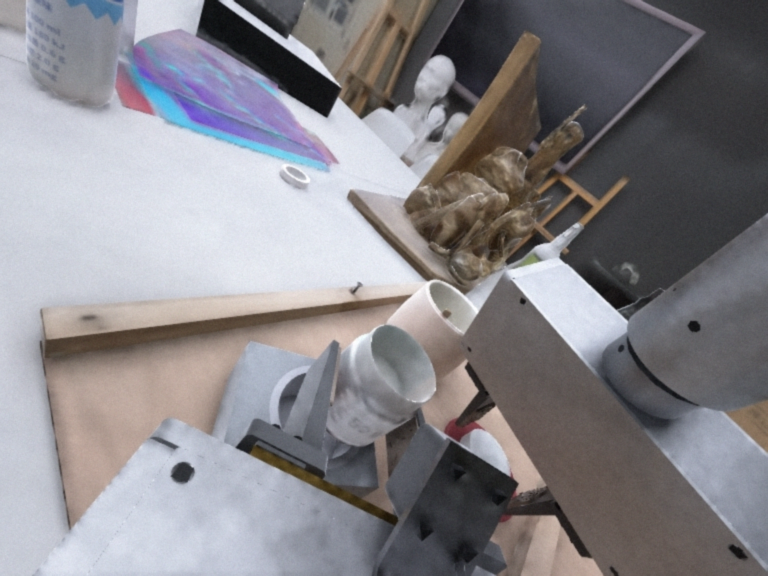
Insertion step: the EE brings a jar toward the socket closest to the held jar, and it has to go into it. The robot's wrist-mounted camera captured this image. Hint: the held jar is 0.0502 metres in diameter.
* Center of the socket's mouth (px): (321, 411)
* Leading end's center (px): (349, 402)
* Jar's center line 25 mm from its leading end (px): (374, 383)
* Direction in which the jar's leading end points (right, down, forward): [-0.62, 0.61, 0.49]
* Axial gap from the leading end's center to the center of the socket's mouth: 12.6 mm
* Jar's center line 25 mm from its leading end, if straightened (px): (372, 381)

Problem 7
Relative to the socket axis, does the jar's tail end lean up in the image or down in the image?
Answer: Down

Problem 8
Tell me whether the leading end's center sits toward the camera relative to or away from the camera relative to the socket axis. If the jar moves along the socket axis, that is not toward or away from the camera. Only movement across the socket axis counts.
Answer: Away

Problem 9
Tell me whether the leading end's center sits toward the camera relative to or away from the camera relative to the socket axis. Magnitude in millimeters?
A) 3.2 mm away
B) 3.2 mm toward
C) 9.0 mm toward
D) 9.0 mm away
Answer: D

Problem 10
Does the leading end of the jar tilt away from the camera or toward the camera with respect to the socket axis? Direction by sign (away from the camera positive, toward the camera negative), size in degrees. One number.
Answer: -1

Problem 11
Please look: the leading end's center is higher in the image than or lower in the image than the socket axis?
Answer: Lower

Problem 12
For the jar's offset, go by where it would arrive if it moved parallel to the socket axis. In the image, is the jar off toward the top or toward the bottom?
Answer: Bottom
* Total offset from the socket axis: 11.9 mm
